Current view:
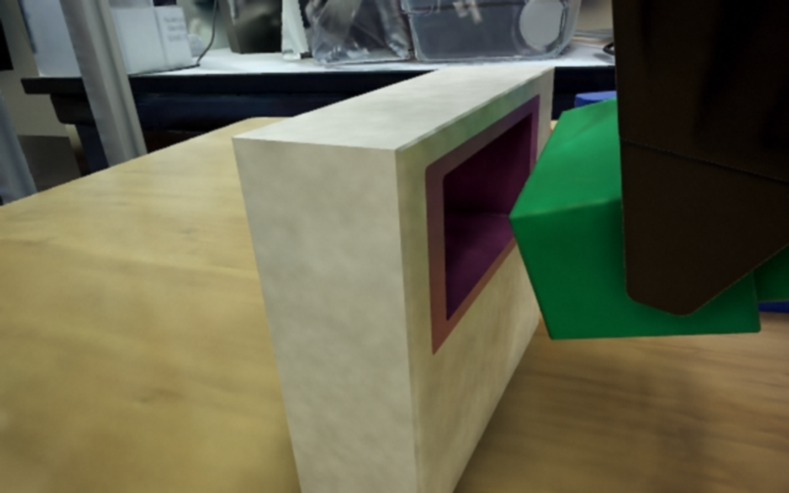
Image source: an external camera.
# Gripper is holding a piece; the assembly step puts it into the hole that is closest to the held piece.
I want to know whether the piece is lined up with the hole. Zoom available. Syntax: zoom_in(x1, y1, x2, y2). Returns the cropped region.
zoom_in(340, 0, 760, 420)
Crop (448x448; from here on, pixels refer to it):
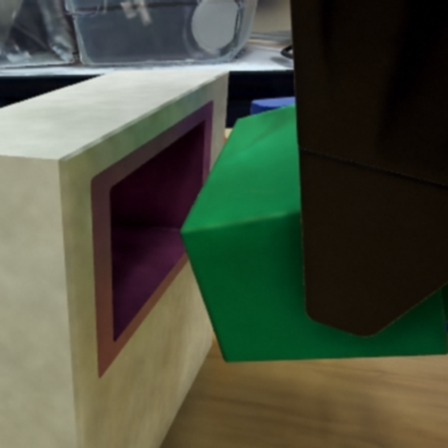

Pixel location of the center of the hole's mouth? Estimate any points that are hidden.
[165, 216]

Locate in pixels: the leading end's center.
[231, 224]

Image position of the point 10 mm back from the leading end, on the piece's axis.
[276, 217]

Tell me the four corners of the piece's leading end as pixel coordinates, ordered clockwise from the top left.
[237, 118], [265, 220], [225, 364], [178, 231]

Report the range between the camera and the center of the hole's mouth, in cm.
14.1 cm

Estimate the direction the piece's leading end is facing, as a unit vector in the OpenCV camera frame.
[-0.83, 0.13, 0.54]

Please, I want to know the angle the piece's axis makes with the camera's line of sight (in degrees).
75

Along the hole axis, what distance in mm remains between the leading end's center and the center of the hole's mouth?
16.2 mm

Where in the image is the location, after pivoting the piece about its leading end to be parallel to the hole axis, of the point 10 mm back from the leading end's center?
[276, 230]

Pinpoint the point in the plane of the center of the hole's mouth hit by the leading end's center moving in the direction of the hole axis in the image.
[165, 217]

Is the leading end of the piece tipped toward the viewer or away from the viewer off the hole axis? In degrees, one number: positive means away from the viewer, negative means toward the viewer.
+5

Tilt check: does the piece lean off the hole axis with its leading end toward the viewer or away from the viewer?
away

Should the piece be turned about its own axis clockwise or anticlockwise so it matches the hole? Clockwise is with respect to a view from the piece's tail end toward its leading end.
clockwise

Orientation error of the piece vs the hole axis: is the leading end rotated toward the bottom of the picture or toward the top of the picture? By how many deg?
17 degrees down

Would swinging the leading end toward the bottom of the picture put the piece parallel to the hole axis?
no
